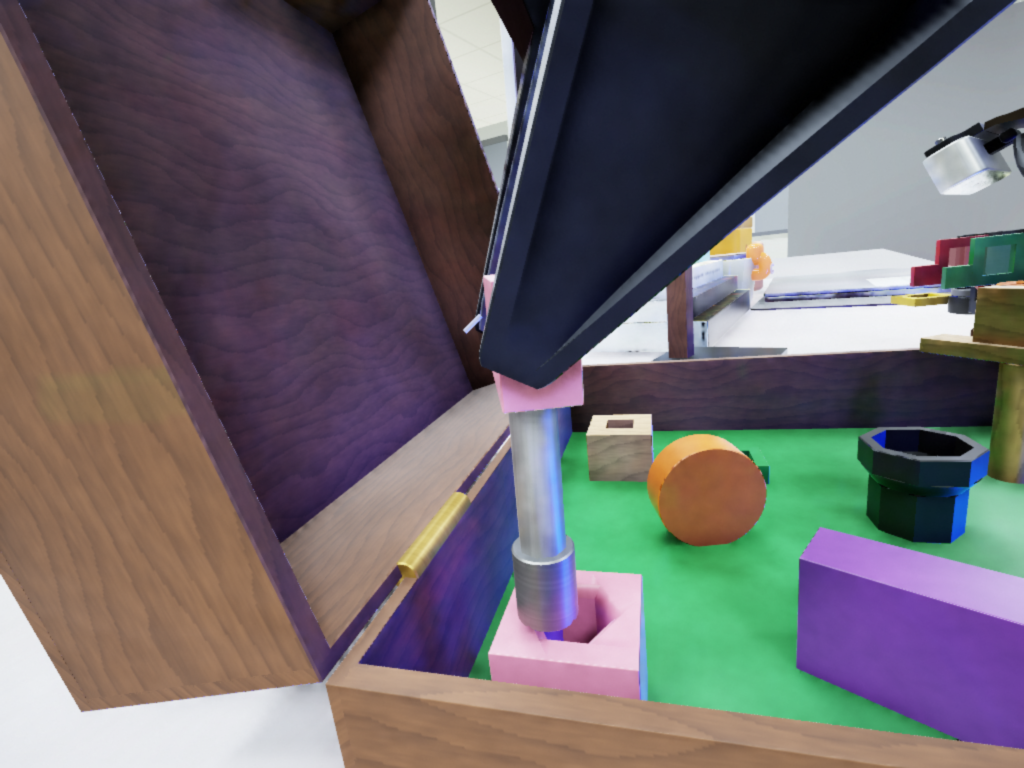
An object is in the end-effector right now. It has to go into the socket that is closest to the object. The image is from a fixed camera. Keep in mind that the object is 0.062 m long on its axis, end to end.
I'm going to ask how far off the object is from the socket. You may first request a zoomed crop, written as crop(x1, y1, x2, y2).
crop(410, 390, 730, 710)
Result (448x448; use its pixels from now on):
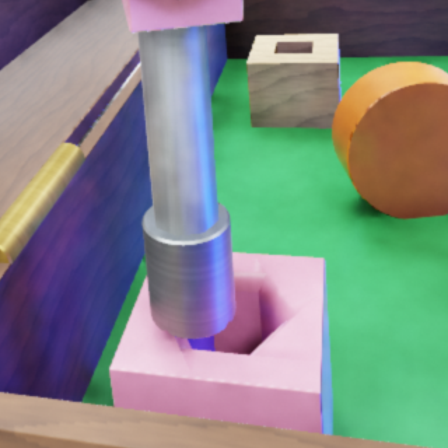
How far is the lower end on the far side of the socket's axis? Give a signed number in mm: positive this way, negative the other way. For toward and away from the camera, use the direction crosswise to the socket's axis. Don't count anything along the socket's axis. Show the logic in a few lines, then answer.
Lower end at [193, 309], socket at [226, 307]
Gap along the axis ≈ 2.0 mm
Pushed straight in, it lands at [194, 322]
Its miss has a component of 12.3 px nearer to the camera
Scale that way ≈ 5.03 px/mm
Offset = 12.3 / 5.03 = 2.4 mm
Final answer: -2.4
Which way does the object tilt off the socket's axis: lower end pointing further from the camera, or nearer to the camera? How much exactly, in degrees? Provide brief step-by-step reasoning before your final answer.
Lower end at [193, 309]
30 mm back along its center line: [176, 101]
If it were straight, that would be at [171, 101]
The difference has a component of 0.8 px nearer to the camera
At about 3.12 px/mm, that's 0.8 / 3.12 = 0.3 mm
Its upper end leans asin(0.3 / 30) = 1° that way, so its lower end points further from the camera
Final answer: 1 deg further
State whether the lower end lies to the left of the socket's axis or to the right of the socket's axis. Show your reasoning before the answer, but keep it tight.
Lower end at [193, 309], socket at [226, 307]
Gap along the axis ≈ 2.0 mm
Pushed straight in, it lands at [194, 322]
Its miss has a component of 33.4 px to the left
Scale that way ≈ 7.36 px/mm
Offset = 33.4 / 7.36 = 4.5 mm
Final answer: left
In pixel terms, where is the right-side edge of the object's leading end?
[235, 307]
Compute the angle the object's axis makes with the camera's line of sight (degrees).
52
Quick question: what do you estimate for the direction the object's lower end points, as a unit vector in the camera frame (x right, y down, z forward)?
[0.08, 0.97, 0.24]
